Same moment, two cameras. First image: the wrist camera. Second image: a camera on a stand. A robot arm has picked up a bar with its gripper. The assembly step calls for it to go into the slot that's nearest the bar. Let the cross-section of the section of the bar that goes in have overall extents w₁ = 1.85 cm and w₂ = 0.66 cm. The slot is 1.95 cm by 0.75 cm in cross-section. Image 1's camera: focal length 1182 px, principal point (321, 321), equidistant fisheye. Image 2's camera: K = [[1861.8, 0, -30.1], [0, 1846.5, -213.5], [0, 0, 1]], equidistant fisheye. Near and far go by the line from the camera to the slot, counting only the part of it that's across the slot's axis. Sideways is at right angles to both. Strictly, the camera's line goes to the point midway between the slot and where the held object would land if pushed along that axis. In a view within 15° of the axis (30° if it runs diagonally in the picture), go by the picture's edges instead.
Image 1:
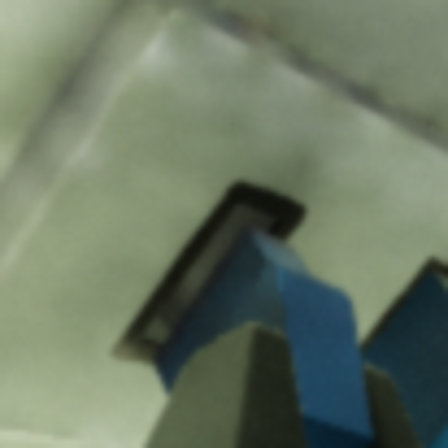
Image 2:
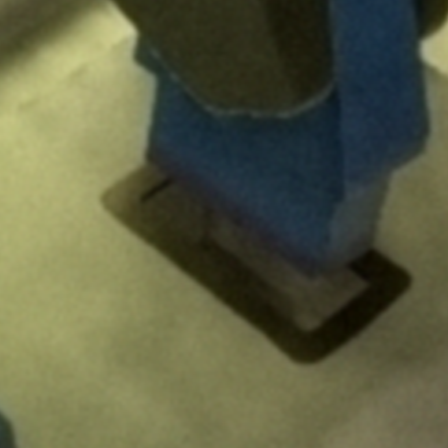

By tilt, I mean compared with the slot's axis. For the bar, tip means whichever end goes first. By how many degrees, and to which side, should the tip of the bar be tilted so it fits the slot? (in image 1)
6° to the left

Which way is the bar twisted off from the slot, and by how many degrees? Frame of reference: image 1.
Counterclockwise, 2°

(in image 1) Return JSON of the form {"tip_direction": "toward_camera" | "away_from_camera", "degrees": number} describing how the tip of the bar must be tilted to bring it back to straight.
{"tip_direction": "toward_camera", "degrees": 12}

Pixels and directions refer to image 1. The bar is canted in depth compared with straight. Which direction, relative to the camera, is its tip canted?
Away from the camera

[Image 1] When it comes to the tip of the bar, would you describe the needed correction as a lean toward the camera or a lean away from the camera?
Toward
